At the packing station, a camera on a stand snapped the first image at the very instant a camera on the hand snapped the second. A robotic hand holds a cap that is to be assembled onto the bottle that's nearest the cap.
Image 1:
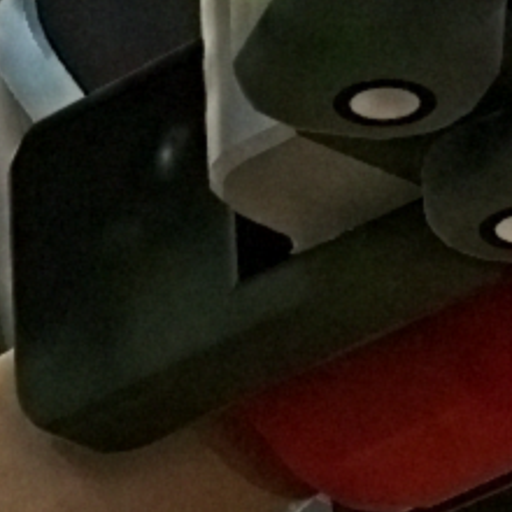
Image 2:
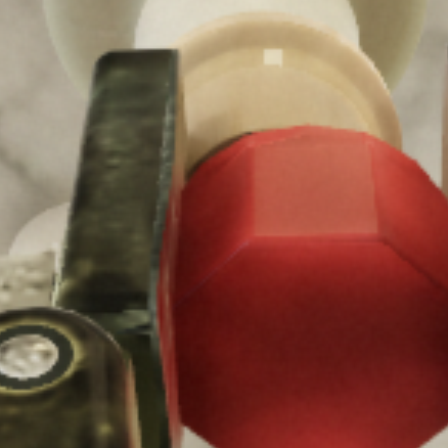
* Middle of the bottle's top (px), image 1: (239, 379)
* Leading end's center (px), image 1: (336, 335)
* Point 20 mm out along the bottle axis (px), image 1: (469, 211)
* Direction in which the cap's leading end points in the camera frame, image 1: [-0.70, 0.32, 0.64]
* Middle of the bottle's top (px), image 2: (273, 227)
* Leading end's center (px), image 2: (310, 249)
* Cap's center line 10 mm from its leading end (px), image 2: (314, 325)
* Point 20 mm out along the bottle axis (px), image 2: (289, 324)
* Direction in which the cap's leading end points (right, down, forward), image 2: [0.01, -0.51, 0.86]
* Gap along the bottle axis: 6.3 mm
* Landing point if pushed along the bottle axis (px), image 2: (304, 221)
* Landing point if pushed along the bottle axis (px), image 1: (265, 386)
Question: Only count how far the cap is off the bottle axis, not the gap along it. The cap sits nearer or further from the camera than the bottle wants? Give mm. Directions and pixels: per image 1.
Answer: Further, 2.3 mm.
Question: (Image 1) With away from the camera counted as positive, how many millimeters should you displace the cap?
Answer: -2.3 mm
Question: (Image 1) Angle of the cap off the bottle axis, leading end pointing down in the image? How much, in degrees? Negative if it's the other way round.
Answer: -8.7
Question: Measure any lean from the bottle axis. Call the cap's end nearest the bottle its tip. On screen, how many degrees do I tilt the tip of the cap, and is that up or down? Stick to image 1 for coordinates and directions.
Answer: 8.7°, down
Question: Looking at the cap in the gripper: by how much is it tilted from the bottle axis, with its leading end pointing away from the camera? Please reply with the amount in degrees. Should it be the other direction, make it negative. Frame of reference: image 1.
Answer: 10.8
